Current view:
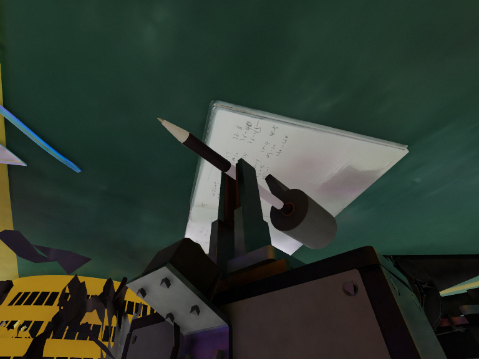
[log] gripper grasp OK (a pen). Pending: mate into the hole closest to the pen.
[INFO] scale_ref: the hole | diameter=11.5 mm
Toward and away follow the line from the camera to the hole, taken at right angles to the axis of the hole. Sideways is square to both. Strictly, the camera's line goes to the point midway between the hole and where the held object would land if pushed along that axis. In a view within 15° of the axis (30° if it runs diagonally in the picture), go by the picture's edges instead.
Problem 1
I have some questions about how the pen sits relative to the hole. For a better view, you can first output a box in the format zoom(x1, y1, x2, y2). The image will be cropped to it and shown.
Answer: zoom(240, 140, 340, 240)
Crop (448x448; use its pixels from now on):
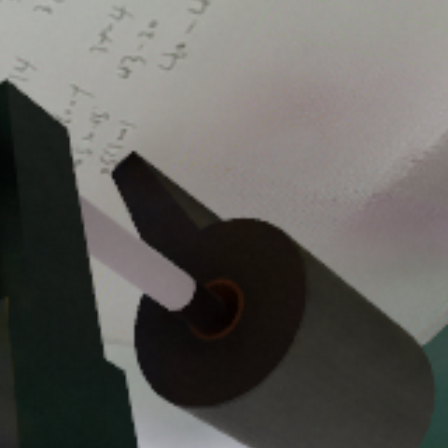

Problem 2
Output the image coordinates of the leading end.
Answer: x=210, y=315

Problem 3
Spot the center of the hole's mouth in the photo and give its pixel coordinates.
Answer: x=214, y=309

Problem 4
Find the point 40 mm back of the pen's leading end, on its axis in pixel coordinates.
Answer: x=92, y=230

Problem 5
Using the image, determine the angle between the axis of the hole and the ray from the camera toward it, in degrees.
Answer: 42°

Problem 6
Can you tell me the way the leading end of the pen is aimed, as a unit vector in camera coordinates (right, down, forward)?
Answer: [0.67, 0.47, 0.58]

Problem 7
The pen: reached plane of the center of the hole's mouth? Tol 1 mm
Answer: yes

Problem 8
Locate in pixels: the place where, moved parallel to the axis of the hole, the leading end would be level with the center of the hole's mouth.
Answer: x=211, y=315

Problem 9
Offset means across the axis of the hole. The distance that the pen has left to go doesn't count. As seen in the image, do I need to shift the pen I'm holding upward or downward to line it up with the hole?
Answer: upward

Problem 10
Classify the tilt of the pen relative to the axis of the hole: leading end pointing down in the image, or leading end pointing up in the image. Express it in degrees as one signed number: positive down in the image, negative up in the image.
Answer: +1

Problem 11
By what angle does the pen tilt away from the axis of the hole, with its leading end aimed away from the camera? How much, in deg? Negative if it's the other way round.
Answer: +1
